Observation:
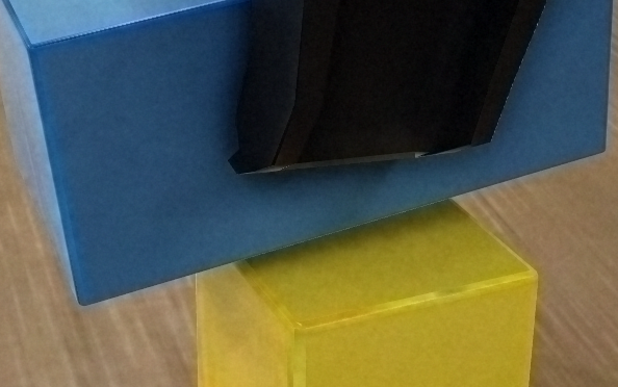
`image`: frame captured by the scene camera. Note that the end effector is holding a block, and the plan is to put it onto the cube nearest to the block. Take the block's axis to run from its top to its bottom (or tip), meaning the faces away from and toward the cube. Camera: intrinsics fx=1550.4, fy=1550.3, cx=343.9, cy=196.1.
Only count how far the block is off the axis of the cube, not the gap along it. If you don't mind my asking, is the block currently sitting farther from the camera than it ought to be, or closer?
farther
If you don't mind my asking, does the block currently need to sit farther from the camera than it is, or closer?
closer
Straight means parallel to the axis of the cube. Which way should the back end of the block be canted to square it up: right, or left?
It should be canted right.
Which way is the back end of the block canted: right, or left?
It's canted left.
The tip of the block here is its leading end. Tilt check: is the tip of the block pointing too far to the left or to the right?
right
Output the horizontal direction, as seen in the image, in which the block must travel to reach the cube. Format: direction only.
right
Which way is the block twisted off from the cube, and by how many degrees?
Clockwise, 4°
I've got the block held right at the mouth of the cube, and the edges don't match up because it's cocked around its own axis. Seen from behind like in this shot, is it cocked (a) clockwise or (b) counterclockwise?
a
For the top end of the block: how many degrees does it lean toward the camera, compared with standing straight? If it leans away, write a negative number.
+8°
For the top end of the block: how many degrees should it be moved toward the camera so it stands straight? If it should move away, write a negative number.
-8°
